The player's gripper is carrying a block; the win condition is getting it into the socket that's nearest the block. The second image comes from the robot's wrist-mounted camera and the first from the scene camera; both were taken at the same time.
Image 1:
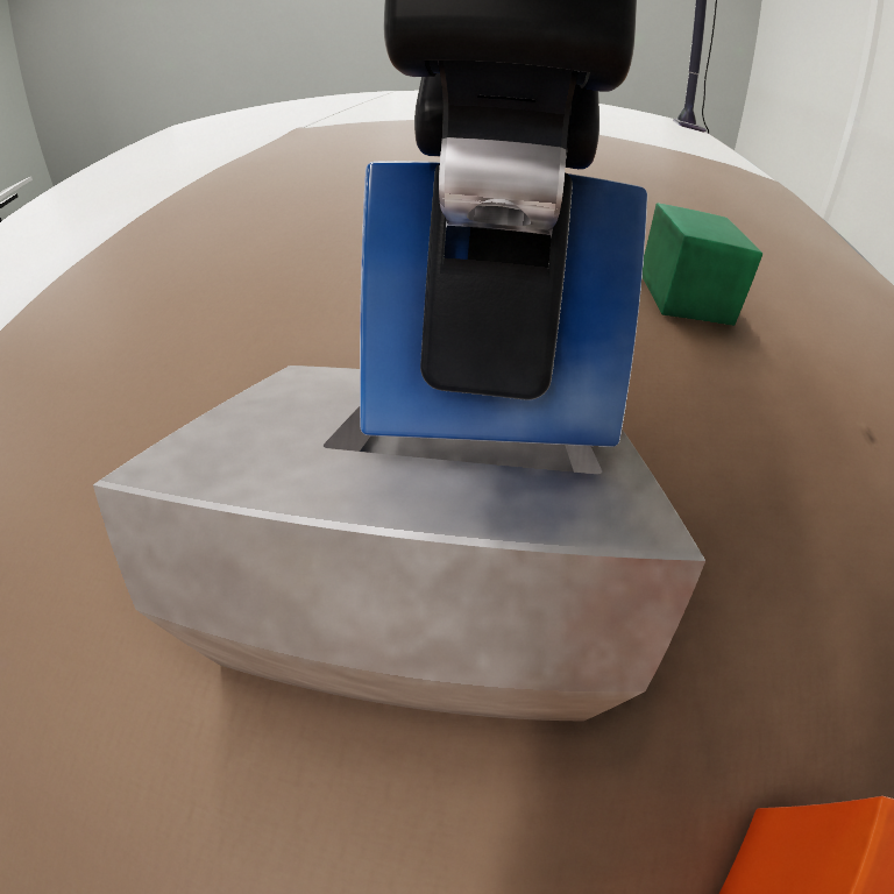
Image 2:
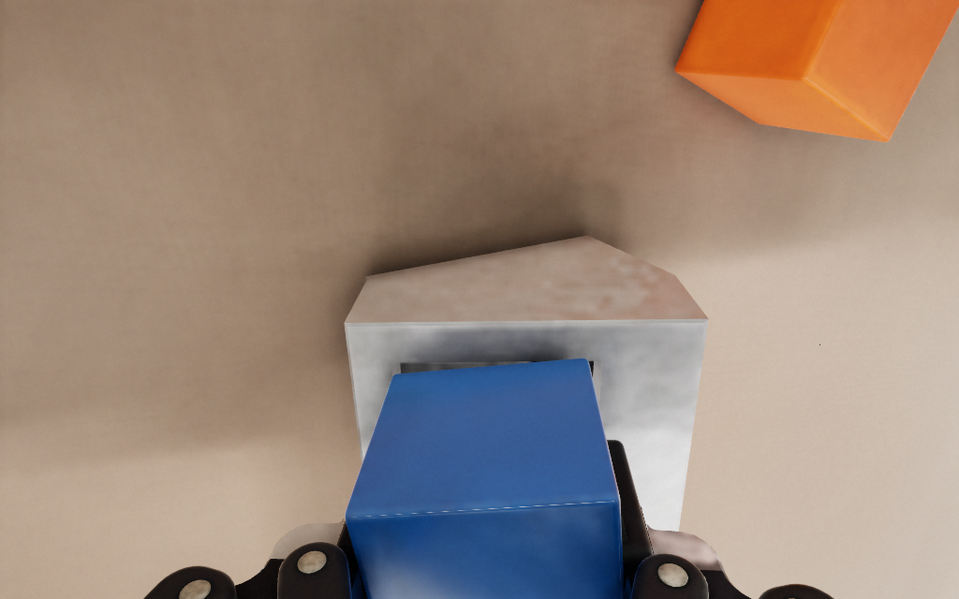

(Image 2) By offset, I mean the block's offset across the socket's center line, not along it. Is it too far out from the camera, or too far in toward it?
Too far in toward the camera, 3.3 mm.
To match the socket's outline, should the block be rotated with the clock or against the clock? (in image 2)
with
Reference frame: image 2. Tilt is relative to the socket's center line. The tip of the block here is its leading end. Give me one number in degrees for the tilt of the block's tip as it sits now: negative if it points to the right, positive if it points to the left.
-2°
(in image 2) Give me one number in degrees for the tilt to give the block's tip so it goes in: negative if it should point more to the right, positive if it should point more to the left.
+2°
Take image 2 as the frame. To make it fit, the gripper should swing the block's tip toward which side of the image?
Left
